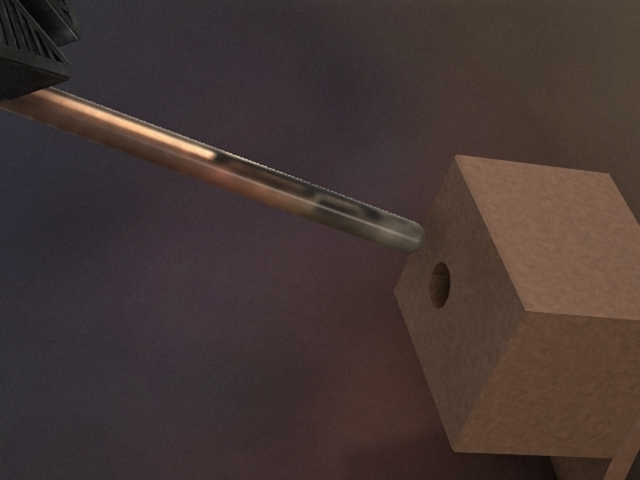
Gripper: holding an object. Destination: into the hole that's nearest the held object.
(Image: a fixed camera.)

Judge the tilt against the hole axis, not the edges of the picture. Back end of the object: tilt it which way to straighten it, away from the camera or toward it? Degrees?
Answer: Away from the camera, 2°
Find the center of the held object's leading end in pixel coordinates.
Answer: (419, 241)
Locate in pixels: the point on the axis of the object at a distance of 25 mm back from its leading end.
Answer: (321, 205)
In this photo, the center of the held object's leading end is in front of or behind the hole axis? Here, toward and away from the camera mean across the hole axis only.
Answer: in front
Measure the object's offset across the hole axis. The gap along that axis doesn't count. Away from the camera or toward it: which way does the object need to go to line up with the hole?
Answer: away
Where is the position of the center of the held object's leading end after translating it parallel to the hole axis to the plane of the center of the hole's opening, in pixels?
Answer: (456, 245)
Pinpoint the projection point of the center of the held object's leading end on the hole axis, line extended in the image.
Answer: (403, 282)
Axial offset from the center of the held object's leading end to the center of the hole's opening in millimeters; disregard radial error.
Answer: 9 mm
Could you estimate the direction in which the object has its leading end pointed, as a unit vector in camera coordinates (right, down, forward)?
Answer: [0.88, 0.31, 0.37]
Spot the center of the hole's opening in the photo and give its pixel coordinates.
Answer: (439, 285)
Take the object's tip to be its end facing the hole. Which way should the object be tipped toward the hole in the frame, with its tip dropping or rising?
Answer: rising
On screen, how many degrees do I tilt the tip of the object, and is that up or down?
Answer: 13°, up
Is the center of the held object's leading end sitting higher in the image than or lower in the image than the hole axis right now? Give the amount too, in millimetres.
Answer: higher, 10 mm
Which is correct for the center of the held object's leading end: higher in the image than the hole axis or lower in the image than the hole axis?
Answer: higher
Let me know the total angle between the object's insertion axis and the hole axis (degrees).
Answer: 13°
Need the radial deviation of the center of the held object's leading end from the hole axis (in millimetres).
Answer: 12 mm
